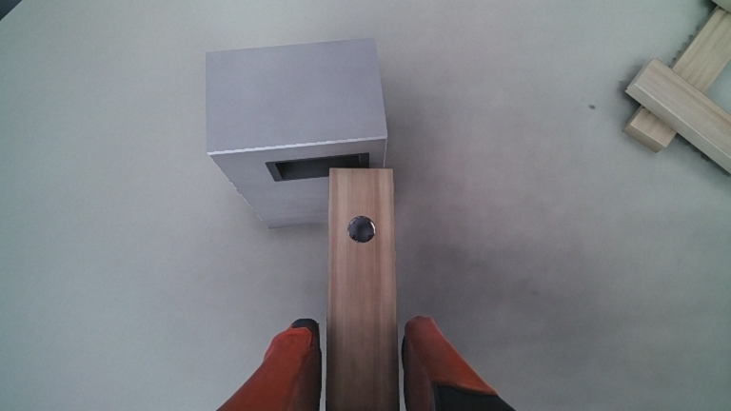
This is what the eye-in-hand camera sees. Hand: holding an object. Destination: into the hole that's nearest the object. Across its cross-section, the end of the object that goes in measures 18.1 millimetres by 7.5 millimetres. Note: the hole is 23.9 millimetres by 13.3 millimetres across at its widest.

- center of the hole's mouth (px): (319, 167)
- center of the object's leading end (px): (360, 172)
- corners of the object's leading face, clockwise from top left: (329, 167), (393, 168), (390, 177), (329, 176)
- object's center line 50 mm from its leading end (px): (362, 353)
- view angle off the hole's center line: 69 degrees
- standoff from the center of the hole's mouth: 3 mm
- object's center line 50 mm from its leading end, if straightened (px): (380, 351)
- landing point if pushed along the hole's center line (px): (359, 163)
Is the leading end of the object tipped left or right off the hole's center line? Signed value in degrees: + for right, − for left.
+5
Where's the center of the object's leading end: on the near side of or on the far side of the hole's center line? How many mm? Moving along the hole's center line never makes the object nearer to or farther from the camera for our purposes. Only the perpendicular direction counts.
near side, 1 mm
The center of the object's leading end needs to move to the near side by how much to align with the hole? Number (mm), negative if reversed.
-1
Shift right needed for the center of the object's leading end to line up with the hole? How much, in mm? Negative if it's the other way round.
-12
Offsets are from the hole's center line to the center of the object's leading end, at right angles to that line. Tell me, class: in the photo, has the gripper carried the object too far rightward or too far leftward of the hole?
It has carried it too far rightward.
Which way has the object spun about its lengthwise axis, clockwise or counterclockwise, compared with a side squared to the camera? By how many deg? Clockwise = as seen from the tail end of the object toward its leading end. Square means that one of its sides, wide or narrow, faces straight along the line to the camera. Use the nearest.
clockwise, 3 degrees
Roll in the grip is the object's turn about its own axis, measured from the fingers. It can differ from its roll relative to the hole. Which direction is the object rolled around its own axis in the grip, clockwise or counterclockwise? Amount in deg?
clockwise, 2 degrees
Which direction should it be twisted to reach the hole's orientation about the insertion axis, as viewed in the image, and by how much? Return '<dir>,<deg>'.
counterclockwise,3
